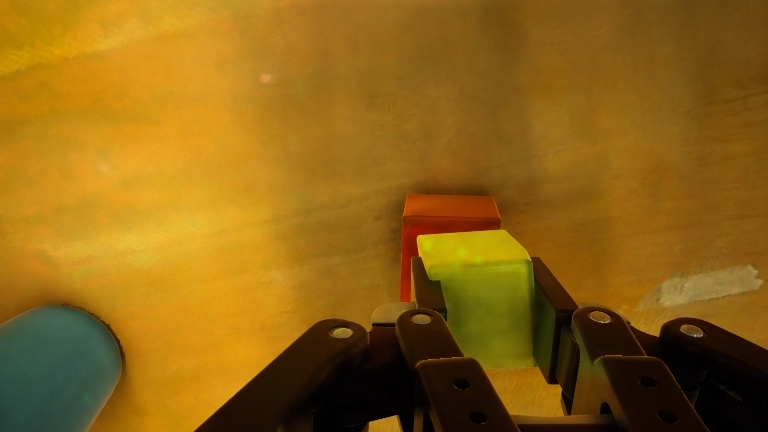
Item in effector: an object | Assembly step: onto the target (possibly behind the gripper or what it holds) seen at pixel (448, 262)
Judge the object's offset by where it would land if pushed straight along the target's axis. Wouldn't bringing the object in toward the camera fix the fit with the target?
No
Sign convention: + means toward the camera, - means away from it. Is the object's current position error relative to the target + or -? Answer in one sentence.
The error is +.
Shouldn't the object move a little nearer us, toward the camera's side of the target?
No
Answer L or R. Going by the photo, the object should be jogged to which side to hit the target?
L
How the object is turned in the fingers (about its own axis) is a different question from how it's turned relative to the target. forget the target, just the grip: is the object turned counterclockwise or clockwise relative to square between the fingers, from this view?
counterclockwise
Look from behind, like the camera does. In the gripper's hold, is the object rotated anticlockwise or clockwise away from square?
It's rotated anticlockwise by 9 degrees.
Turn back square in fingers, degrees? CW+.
+9°
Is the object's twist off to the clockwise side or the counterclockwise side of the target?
counterclockwise
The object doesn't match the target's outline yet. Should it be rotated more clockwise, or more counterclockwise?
It should be rotated more clockwise.
